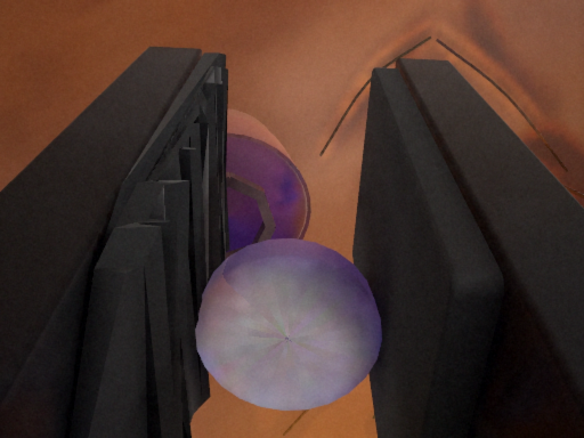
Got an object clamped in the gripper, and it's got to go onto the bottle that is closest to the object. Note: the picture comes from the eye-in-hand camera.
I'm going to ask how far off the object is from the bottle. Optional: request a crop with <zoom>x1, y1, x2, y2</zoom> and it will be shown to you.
<zoom>80, 78, 440, 438</zoom>
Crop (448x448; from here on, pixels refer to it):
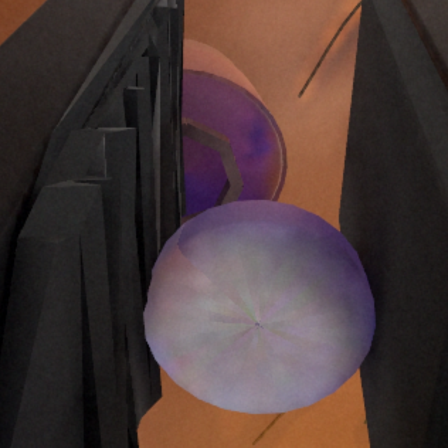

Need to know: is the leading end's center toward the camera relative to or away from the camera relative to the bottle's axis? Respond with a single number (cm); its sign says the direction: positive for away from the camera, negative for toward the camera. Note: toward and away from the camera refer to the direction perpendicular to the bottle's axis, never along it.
0.35

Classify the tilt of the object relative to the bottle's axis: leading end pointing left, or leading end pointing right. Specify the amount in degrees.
Right, 6°

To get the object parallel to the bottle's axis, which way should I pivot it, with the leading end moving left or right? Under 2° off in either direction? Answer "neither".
Left

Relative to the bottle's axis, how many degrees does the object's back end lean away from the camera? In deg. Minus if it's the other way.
-3

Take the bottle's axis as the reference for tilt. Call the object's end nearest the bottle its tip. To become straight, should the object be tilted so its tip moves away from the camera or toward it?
It should be tilted so its tip moves toward the camera.

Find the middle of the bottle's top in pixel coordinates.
(183, 183)

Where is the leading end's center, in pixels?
(259, 287)

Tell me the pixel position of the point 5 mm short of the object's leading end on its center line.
(259, 311)

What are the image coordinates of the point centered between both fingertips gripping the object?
(266, 107)

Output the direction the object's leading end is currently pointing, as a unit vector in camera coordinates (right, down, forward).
[0.00, -0.23, 0.97]

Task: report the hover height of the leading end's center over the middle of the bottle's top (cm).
2.32 cm

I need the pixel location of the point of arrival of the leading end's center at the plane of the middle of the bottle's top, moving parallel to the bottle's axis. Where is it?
(238, 205)

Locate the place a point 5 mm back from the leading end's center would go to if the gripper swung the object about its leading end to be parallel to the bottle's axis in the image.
(266, 313)
